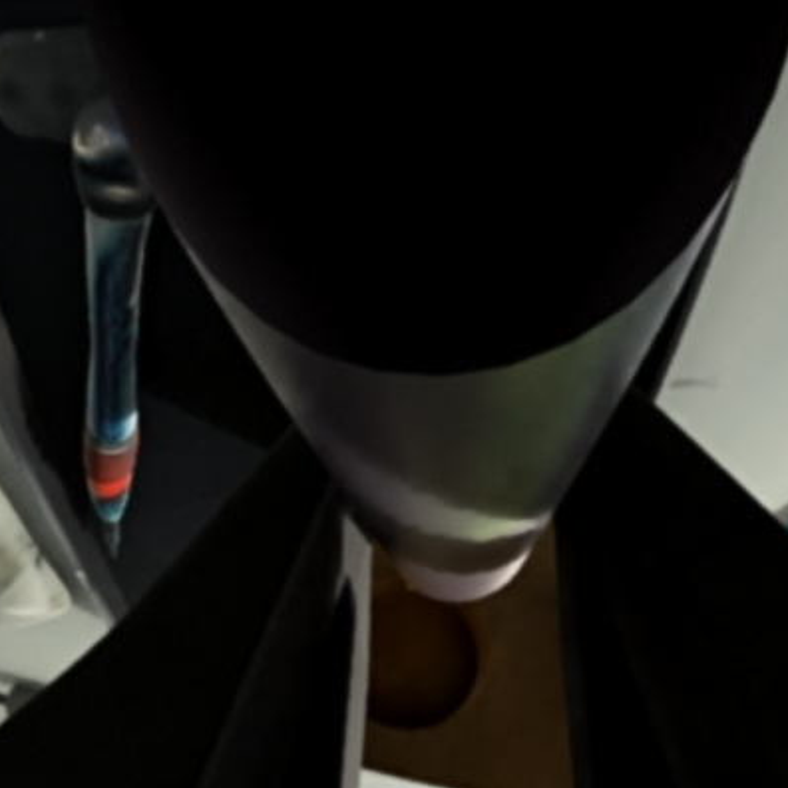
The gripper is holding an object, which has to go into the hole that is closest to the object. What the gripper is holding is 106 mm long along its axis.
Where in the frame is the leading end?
[457, 528]
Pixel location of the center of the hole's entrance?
[410, 649]
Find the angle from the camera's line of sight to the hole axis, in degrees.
9°
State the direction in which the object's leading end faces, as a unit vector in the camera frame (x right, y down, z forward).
[0.04, 0.46, 0.89]
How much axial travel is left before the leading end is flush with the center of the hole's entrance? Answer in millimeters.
Can't tell exactly when looking along the axis: roughly 7 to 19 mm. A look from the side would settle it.
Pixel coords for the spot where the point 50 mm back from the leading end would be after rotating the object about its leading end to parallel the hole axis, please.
[557, 287]
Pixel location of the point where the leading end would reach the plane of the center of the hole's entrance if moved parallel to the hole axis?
[445, 555]
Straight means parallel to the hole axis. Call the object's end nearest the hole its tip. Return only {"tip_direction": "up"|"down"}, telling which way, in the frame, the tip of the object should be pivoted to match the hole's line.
{"tip_direction": "down"}
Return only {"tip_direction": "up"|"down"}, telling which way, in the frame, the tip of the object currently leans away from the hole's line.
{"tip_direction": "up"}
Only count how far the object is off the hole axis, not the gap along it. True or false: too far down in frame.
False
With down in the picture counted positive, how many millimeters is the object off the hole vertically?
-12.9 mm
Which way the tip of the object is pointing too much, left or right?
It points too much to the right.
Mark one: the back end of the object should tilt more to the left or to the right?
right
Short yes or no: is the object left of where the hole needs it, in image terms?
No
